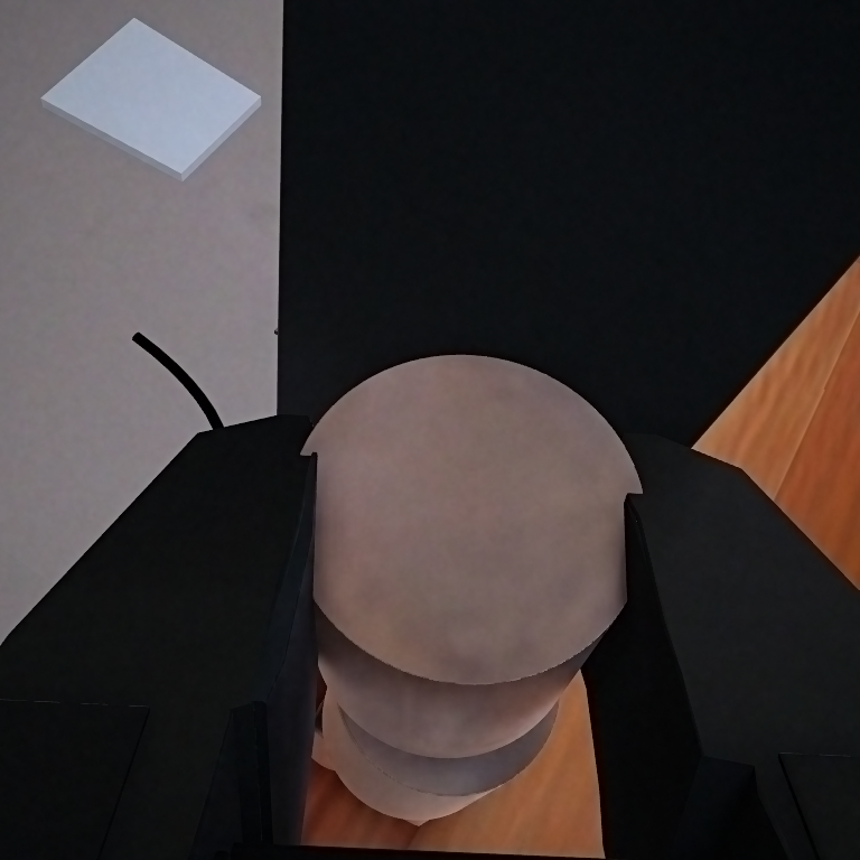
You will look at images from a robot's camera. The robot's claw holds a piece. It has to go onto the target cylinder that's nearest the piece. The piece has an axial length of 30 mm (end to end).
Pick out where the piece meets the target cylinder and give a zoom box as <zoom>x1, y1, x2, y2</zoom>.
<zoom>200, 410, 650, 860</zoom>
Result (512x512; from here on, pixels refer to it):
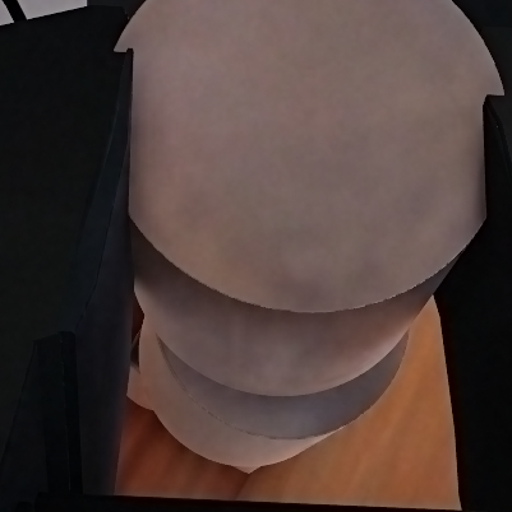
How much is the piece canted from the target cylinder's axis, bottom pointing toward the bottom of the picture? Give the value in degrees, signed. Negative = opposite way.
1
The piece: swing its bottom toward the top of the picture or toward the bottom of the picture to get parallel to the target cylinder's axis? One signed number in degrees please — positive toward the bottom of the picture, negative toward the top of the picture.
-1
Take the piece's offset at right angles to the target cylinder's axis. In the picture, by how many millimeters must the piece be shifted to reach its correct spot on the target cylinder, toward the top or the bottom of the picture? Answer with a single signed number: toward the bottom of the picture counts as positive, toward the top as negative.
+0.9 mm
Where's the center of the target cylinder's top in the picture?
(283, 300)
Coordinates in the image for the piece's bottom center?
(279, 238)
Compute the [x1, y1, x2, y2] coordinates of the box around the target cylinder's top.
[152, 176, 411, 440]
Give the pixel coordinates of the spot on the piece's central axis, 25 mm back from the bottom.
(300, 134)
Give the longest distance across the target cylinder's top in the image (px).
269 px
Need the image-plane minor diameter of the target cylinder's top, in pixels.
254 px
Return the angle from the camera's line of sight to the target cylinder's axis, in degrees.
16 degrees
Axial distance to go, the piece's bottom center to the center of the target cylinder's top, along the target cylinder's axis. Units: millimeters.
20.8 mm
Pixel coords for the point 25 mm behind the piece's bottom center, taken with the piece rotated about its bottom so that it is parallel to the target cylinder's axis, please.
(335, 143)
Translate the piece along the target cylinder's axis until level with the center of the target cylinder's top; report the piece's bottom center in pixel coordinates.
(248, 291)
